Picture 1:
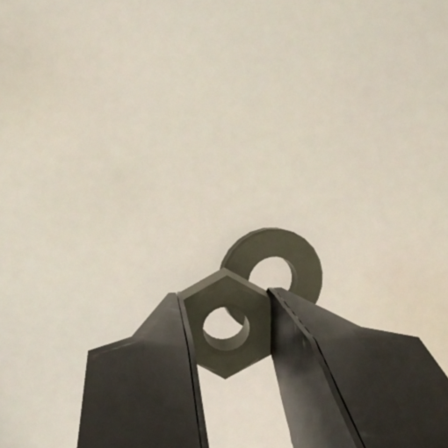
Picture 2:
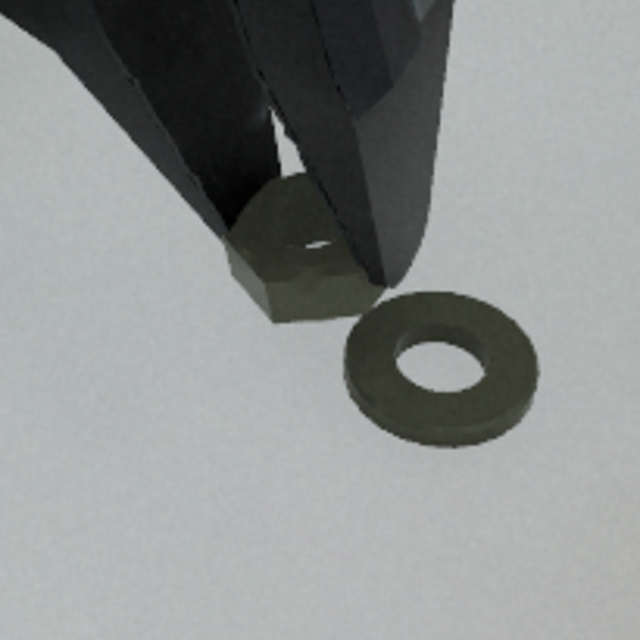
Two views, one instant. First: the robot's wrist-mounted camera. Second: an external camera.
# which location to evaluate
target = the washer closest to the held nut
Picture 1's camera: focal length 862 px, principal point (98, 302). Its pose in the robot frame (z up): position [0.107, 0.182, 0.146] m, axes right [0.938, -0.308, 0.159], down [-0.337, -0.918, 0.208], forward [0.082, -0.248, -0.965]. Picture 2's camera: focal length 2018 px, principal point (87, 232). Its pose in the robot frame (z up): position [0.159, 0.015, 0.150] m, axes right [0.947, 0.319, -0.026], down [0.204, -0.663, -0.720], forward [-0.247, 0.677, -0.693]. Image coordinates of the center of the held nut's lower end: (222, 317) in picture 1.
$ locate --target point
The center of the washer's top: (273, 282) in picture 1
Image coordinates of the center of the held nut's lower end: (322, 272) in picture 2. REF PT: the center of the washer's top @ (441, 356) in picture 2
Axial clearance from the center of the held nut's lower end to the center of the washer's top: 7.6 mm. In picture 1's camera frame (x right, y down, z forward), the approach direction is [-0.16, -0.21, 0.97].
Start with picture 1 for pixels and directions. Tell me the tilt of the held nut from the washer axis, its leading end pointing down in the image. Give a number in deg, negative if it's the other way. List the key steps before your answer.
Leading end at (222, 317)
10 mm back along its center line: (229, 337)
If it were straight, that would be at (243, 332)
The difference has a component of 4.7 px down in the image
At about 6.79 px/mm, that's 4.7 / 6.79 = 0.7 mm
Its rear end leans asin(0.7 / 10) = 4° that way, so its leading end points up in the image
So: -4

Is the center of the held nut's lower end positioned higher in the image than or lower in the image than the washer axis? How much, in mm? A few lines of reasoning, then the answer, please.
Leading end at (222, 317), washer at (273, 282)
Gap along the axis ≈ 7.6 mm
Pushed straight on, it lands at (208, 306)
Its miss has a component of 22.3 px down in the image
Scale that way ≈ 6.02 px/mm
Offset = 22.3 / 6.02 = 3.7 mm
So: lower, 3.7 mm

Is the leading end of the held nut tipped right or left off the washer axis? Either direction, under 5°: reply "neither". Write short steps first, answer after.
Leading end at (222, 317)
10 mm back along its center line: (229, 337)
If it were straight, that would be at (243, 332)
The difference has a component of 13.6 px left
At about 6.75 px/mm, that's 13.6 / 6.75 = 2.0 mm
Its rear end leans asin(2.0 / 10) = 12° that way, so its leading end points right
So: right

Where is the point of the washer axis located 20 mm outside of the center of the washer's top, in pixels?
(323, 308)

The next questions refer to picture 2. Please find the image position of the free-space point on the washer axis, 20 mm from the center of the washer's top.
(464, 193)

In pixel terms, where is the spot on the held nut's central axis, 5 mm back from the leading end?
(313, 230)

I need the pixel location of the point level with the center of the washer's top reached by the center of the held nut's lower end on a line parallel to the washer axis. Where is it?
(317, 330)

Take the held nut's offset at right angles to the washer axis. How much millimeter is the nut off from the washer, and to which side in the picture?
11.3 mm to the left
